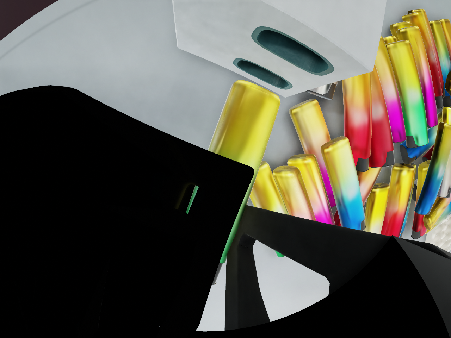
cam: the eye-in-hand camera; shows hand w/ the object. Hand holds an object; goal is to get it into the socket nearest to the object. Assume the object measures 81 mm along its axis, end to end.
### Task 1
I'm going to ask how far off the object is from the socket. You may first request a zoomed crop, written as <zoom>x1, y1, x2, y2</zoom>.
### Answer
<zoom>180, 0, 370, 190</zoom>
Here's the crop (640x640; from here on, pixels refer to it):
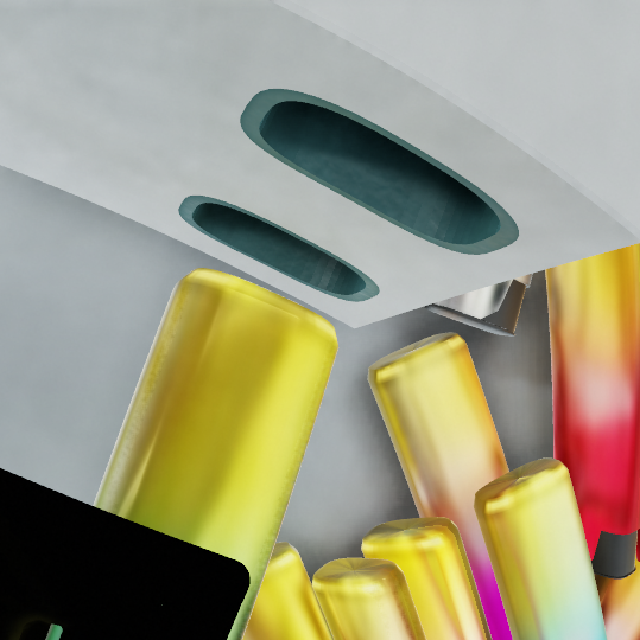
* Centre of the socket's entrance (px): x=278, y=250
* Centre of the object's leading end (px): x=262, y=301
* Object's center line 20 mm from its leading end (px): x=210, y=451
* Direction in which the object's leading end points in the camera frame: [0.33, -0.94, 0.04]
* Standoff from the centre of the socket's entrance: 0.009 m
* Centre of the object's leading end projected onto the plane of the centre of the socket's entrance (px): x=289, y=237
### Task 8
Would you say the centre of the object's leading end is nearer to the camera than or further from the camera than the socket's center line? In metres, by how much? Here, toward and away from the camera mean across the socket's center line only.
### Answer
0.006 m nearer
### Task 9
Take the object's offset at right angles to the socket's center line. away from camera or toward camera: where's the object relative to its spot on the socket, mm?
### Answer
toward camera, 6 mm
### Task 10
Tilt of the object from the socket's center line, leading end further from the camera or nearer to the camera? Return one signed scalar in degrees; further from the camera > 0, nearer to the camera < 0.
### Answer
7
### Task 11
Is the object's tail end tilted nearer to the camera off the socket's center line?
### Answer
Yes
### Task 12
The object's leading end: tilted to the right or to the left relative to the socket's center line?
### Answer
Left
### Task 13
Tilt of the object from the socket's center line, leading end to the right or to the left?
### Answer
Left
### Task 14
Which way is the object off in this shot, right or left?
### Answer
It's off to the right.
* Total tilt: 8°
